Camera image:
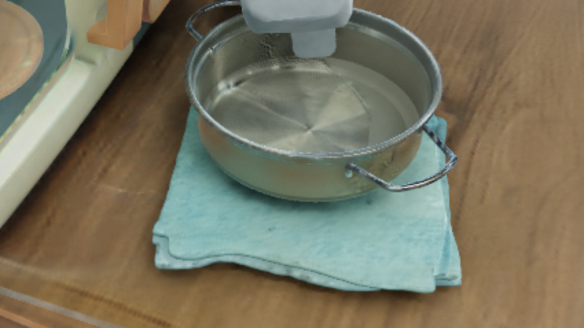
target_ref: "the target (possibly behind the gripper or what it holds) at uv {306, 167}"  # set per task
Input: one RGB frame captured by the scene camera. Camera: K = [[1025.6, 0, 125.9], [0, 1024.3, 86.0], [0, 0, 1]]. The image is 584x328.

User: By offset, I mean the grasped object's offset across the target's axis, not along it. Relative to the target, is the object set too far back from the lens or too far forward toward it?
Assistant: Too far back from the lens, 16.3 mm.
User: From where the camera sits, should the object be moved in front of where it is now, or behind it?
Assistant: in front
